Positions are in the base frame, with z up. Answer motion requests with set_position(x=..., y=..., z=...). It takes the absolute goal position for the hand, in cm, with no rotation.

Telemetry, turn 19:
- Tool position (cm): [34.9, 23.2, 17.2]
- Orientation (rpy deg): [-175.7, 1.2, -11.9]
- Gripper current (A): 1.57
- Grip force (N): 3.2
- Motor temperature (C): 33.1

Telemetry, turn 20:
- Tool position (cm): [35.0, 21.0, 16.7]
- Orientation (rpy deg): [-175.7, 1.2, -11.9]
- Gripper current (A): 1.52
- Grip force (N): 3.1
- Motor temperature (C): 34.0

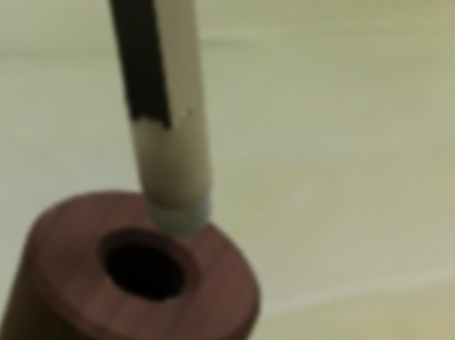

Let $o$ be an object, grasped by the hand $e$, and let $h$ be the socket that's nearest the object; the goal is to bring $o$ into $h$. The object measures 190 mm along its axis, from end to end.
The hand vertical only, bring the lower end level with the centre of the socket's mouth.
set_position(x=35.0, y=21.0, z=16.1)

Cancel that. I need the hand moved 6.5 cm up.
set_position(x=35.0, y=21.0, z=23.2)

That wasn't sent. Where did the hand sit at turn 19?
[34.9, 23.2, 17.2]

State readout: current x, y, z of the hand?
[35.0, 21.0, 16.7]
